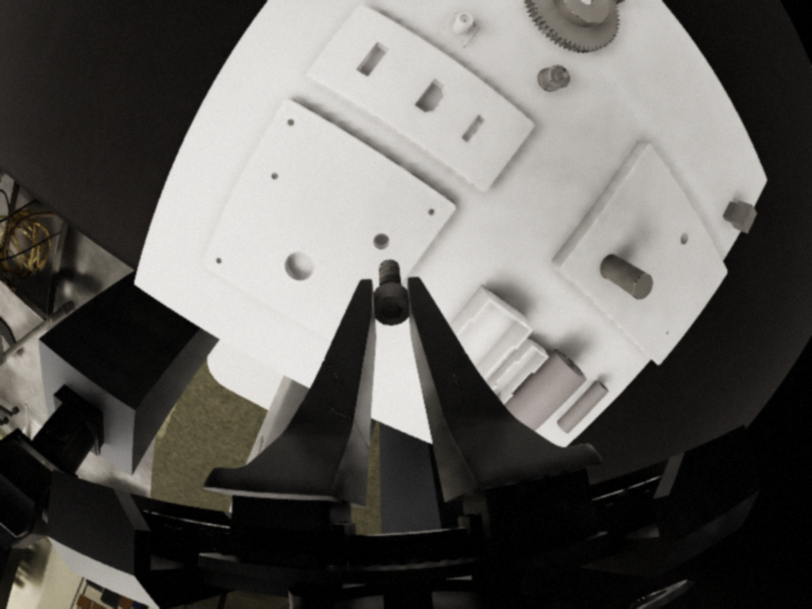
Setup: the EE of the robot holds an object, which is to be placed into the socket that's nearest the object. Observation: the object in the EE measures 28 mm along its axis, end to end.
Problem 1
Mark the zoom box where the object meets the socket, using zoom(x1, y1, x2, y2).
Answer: zoom(320, 200, 440, 320)
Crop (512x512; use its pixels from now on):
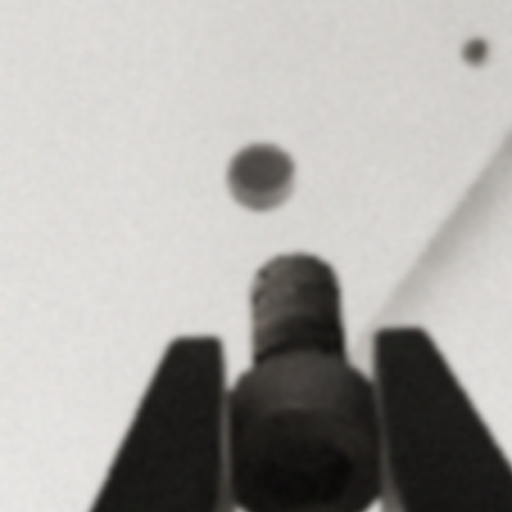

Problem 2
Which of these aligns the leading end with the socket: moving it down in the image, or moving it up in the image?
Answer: down

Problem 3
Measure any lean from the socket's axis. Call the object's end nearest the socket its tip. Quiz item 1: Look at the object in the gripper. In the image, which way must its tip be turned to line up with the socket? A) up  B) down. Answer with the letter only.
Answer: B

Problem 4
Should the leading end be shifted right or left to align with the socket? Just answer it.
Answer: left

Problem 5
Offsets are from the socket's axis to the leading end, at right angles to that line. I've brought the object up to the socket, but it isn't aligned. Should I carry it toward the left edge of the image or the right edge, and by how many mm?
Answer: The left edge, 3.0 mm

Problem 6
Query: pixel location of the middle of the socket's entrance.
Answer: [262, 177]

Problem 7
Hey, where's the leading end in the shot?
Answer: [294, 287]

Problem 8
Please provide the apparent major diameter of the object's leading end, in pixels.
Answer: 89

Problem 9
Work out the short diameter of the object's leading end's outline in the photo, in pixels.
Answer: 75

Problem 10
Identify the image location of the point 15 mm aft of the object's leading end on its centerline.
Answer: [300, 378]

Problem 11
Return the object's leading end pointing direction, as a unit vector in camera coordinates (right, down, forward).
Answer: [-0.07, -0.60, 0.80]

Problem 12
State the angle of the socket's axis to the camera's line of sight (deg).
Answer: 15

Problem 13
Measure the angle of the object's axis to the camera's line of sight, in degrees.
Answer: 31

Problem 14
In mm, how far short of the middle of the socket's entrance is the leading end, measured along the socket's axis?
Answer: Can't tell exactly when looking along the axis: probably 53 to 74 mm. A side view would help.

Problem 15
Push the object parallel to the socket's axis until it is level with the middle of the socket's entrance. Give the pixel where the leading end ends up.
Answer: [285, 147]

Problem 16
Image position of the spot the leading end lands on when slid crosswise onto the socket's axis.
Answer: [263, 328]

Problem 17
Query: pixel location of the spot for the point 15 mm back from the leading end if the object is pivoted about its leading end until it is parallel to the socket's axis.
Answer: [299, 345]

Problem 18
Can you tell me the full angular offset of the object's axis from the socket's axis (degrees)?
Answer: 12
